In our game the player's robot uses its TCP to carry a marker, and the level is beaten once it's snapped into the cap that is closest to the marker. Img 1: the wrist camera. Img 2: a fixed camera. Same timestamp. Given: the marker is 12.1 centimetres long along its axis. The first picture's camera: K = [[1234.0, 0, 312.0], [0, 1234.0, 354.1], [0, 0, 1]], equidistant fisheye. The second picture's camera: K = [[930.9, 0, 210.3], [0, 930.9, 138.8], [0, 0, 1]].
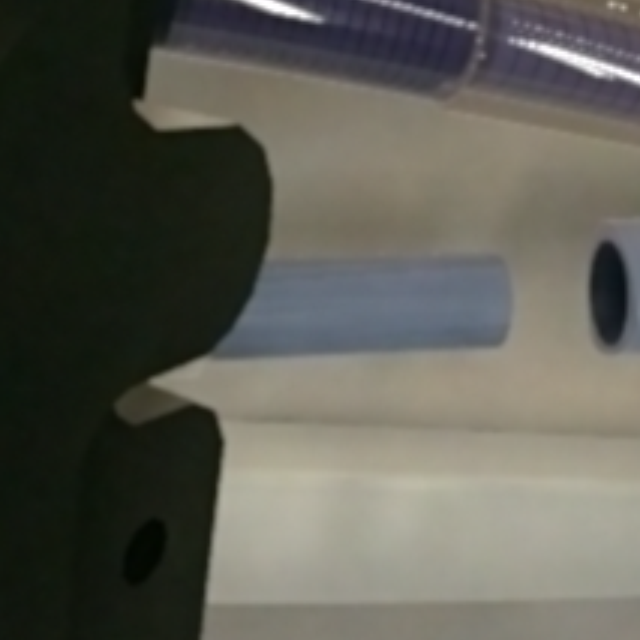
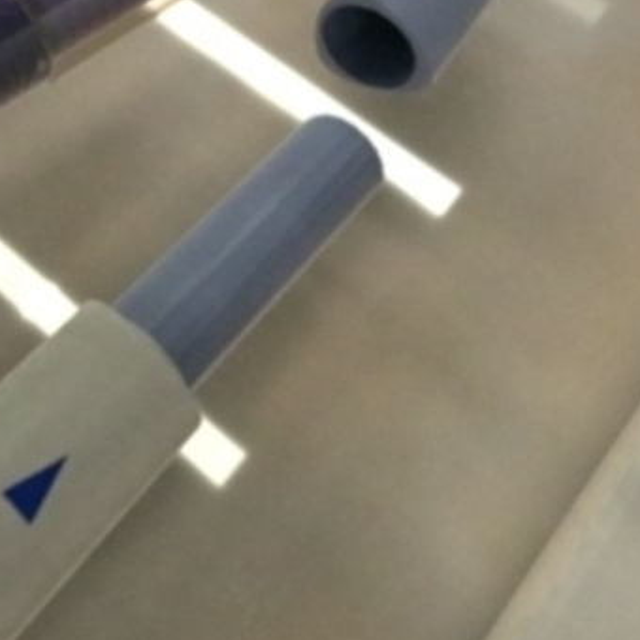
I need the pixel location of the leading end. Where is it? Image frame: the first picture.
x=493, y=300
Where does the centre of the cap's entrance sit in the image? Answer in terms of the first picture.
x=608, y=293
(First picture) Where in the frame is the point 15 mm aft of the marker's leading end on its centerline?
x=339, y=305
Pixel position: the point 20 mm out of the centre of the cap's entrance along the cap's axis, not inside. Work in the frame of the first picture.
x=396, y=301
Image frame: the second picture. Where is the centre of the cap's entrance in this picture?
x=367, y=47
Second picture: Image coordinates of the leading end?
x=341, y=154
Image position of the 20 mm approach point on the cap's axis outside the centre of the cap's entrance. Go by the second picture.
x=252, y=193
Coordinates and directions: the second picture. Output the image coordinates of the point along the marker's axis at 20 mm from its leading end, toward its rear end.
x=202, y=296
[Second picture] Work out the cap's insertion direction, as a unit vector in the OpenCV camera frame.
[0.57, -0.66, 0.49]
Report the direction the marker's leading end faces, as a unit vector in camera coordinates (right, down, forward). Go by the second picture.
[0.63, -0.56, 0.53]
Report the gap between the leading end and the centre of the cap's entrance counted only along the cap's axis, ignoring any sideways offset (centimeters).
0.98
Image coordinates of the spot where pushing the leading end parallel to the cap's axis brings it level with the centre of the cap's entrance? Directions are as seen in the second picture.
x=391, y=86
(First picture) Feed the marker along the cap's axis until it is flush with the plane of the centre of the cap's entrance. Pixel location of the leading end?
x=590, y=296
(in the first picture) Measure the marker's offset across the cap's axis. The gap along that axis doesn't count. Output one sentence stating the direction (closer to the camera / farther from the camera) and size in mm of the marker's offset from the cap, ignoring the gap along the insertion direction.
The marker is 4.8 mm farther from the camera.
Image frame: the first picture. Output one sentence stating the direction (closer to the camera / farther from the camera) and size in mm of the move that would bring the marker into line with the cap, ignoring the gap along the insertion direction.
Move it 4.8 mm closer to the camera.
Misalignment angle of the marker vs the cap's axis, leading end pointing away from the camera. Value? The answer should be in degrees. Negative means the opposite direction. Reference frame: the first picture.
7
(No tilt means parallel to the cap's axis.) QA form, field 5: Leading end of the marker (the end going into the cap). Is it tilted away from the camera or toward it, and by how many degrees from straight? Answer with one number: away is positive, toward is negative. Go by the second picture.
4°
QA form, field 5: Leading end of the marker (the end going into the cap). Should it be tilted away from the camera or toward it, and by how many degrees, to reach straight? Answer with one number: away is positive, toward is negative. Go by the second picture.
-4°
